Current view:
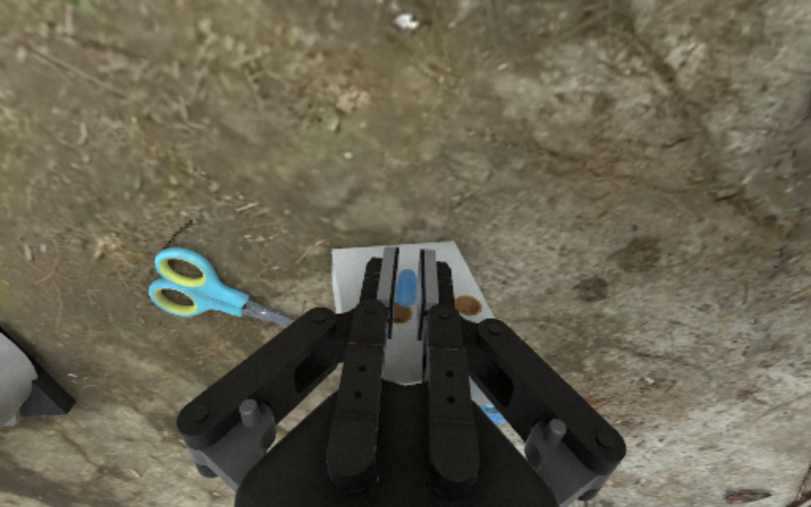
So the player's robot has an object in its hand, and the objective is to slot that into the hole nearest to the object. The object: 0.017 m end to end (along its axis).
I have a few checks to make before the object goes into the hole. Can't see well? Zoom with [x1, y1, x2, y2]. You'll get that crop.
[350, 210, 510, 370]
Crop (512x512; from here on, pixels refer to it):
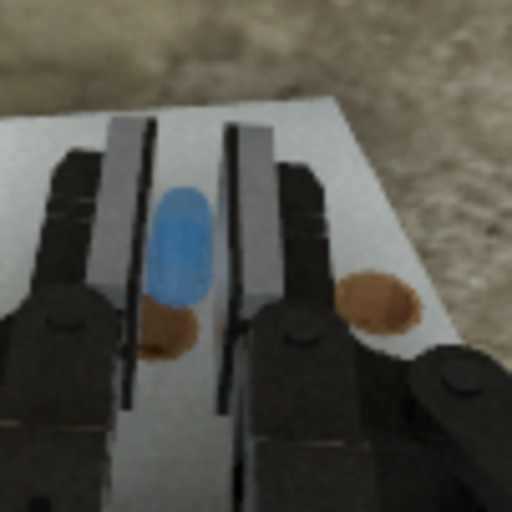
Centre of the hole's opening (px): [151, 326]
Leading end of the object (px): [176, 281]
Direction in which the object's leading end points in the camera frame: [-0.07, 0.74, 0.67]
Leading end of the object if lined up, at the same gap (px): [156, 287]
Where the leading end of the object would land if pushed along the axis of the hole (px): [172, 319]
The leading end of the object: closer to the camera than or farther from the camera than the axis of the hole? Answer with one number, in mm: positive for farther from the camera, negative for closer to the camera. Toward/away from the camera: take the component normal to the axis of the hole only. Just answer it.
+2.0
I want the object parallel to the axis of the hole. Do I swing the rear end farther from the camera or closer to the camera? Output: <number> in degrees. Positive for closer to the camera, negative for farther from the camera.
-5
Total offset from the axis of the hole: 3.7 mm
